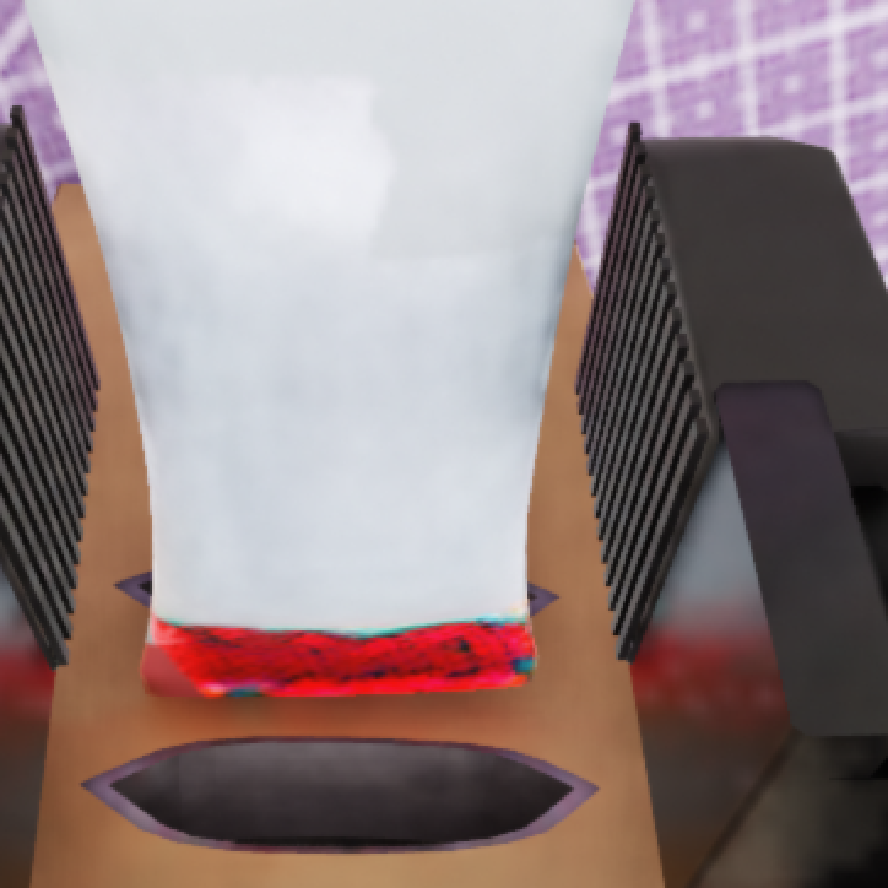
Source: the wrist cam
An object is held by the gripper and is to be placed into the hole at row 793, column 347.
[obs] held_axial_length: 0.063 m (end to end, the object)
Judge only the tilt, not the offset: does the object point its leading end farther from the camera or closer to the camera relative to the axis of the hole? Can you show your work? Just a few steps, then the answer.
If it were straight, the object would be seen about 42° from end-on
It's seen about 33° from end-on
Its tail end leans 42 - 33 = 9° closer to the camera, so its leading end points farther from the camera
=> farther

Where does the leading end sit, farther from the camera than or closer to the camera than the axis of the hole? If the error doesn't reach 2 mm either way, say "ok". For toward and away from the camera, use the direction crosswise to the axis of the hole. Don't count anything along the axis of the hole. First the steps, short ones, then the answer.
Leading end at (340, 689), hole at (347, 793)
Gap along the axis ≈ 1.3 mm
Pushed straight in, it lands at (339, 701)
Its miss has a component of 90.1 px farther from the camera
Scale that way ≈ 11.12 px/mm
Offset = 90.1 / 11.12 = 8.1 mm
=> farther

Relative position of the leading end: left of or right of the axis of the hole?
left
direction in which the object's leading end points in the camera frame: [-0.04, 0.58, 0.81]
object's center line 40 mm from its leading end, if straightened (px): (389, 135)
